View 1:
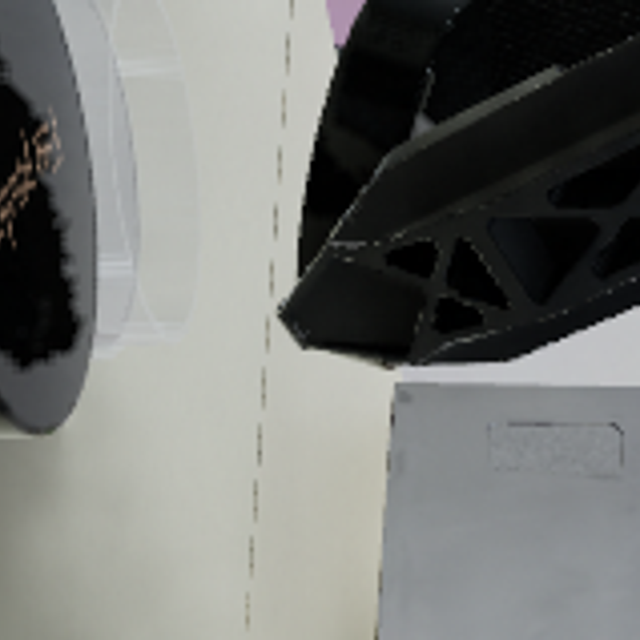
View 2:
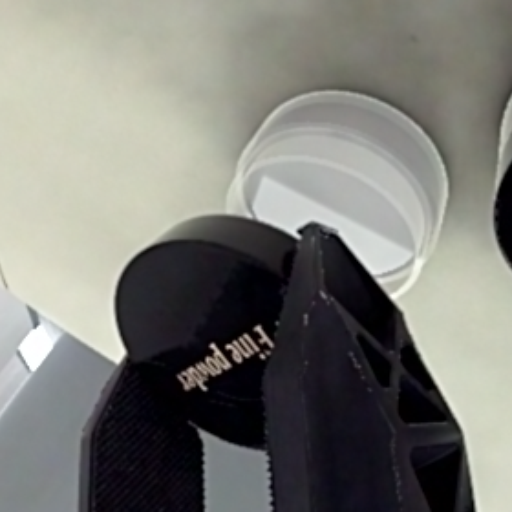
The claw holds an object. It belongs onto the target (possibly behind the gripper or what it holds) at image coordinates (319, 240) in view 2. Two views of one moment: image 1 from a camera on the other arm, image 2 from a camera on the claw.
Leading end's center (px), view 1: (359,166)
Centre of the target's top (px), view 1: (159,163)
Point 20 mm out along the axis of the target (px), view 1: (307,161)
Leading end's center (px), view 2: (248,327)
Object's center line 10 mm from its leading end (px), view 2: (224,357)
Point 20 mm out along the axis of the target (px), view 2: (286,308)
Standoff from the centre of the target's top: 26.3 mm
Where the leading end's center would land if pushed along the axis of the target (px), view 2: (295,238)
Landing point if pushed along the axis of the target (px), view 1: (170,168)
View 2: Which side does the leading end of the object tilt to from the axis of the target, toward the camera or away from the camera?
Away
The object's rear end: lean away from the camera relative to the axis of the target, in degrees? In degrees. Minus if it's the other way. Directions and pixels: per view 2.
-17
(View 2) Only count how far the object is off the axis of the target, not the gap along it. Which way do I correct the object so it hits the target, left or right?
right
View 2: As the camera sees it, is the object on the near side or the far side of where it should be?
the far side
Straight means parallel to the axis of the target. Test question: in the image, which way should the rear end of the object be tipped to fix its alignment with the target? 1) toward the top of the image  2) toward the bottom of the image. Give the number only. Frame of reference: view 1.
1
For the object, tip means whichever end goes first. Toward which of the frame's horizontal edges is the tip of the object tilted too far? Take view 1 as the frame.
Toward the top edge
